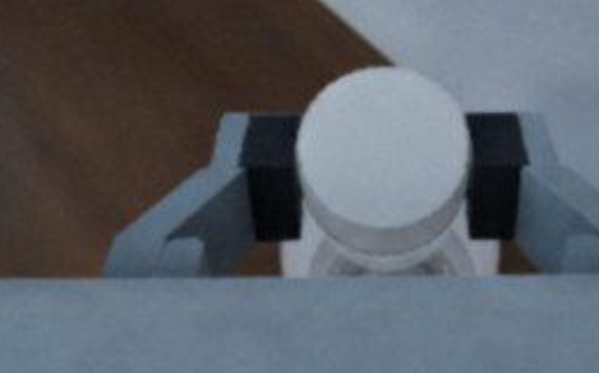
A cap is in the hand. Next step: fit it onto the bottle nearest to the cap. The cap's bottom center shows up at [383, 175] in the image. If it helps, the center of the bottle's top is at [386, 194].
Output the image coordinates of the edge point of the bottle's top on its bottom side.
[386, 268]
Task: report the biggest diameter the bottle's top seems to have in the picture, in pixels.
146 px
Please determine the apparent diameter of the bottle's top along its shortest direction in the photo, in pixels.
140 px
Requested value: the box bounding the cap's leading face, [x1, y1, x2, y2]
[302, 99, 465, 258]
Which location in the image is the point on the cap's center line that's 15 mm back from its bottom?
[383, 149]
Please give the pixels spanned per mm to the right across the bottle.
4.4
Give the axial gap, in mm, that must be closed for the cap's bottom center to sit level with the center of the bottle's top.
Hard to tell from nearly end-on: probably 20 to 40 mm. A look from the side would settle it.
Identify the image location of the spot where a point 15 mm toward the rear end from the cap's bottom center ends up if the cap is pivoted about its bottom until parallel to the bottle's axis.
[382, 151]
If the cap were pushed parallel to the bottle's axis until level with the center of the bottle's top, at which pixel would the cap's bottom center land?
[386, 213]
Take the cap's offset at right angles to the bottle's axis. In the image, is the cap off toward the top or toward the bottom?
Bottom
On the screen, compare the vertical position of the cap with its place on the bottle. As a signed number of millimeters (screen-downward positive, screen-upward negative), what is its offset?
+4.4 mm
